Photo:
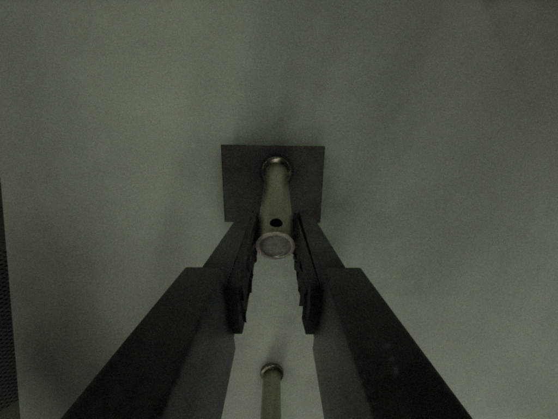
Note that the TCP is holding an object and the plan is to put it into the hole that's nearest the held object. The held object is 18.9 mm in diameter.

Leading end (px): [276, 171]
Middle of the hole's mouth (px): [276, 171]
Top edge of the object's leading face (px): [276, 156]
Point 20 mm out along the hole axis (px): [276, 170]
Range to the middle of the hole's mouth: 12.4 cm
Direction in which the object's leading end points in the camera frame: [-0.01, -0.59, 0.81]
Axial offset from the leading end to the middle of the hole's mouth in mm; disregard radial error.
Can't tell exactly from nearly end-on: about 6 to 20 mm. A look from the side would help.
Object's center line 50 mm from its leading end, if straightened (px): [275, 166]
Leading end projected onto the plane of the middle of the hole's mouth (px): [276, 171]
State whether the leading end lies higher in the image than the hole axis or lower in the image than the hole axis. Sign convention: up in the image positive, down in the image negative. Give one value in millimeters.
0
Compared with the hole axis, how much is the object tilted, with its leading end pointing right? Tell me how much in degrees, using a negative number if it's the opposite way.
0
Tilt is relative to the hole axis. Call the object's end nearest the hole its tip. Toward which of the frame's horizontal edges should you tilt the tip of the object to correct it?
Toward the bottom edge
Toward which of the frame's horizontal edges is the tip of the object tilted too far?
Toward the top edge
